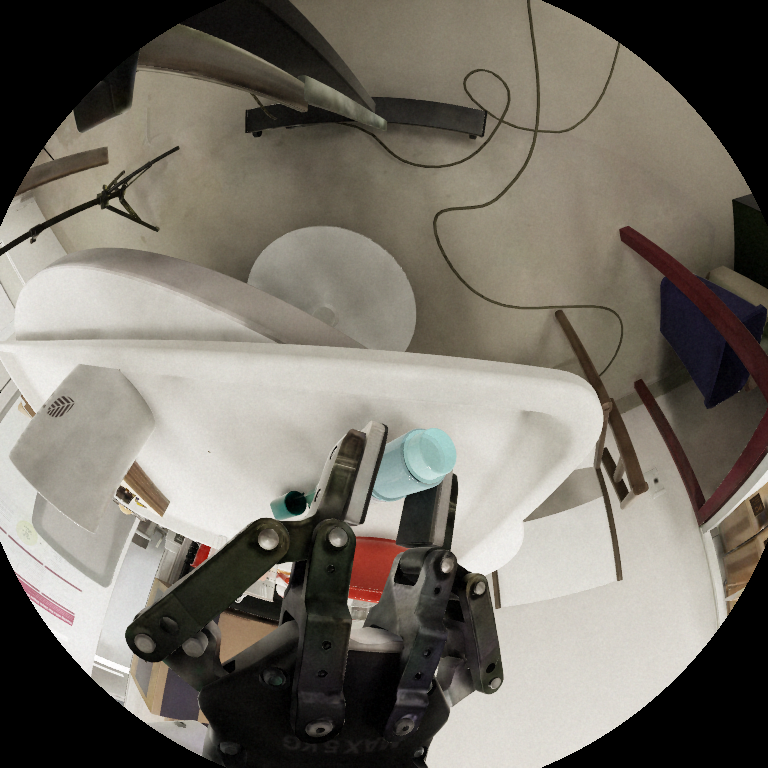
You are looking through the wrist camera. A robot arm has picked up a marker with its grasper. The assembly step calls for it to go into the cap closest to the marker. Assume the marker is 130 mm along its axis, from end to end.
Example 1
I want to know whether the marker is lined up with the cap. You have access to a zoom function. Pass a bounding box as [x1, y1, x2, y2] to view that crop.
[260, 450, 360, 550]
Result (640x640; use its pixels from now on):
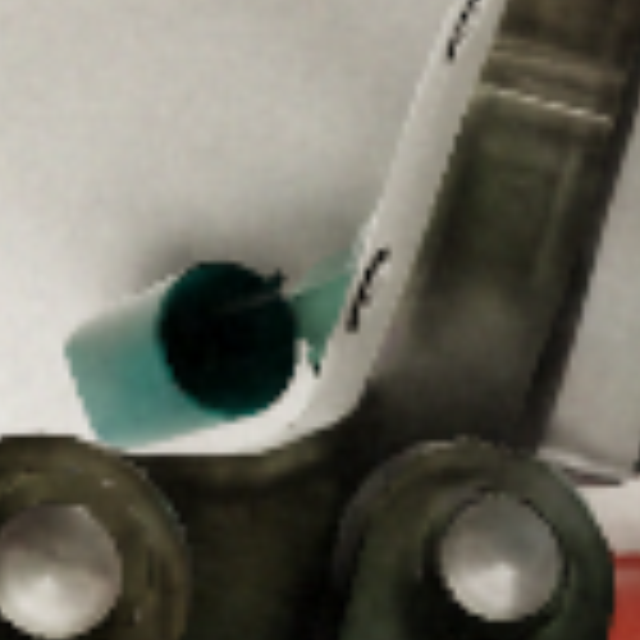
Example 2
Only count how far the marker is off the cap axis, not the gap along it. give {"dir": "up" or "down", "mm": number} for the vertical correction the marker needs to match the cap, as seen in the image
{"dir": "up", "mm": 3.3}
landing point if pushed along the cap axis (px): (307, 341)
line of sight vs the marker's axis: 18 degrees
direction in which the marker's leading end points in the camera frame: [-0.50, 0.46, 0.73]
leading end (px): (350, 325)
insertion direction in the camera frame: [-0.67, 0.49, 0.55]
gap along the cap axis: 9.9 mm
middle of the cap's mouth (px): (229, 339)
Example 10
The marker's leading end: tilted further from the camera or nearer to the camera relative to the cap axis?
further
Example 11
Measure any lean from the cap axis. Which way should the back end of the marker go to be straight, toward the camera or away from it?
Away from the camera, by 14°.
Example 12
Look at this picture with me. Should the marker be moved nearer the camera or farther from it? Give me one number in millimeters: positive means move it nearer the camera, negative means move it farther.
+9.3 mm
